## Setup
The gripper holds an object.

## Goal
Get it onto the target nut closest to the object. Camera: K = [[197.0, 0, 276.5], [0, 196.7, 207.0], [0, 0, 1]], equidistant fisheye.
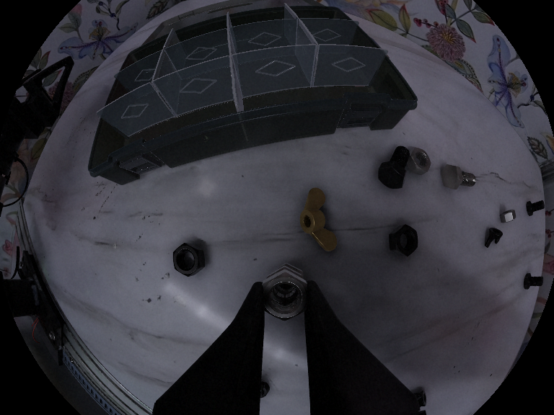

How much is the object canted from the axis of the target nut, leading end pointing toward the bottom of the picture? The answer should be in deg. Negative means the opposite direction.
-2.8
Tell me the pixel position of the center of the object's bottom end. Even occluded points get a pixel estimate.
(284, 291)
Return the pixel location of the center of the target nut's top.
(284, 287)
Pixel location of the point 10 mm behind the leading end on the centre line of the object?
(284, 296)
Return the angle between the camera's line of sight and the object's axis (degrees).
15.2
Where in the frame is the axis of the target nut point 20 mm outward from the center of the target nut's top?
(284, 294)
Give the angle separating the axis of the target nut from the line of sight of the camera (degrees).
11.0
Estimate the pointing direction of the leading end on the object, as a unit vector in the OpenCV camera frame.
[0.02, 0.16, 0.99]
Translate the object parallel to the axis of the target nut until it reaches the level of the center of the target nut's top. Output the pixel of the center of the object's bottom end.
(284, 286)
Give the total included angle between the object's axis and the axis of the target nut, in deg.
2.9
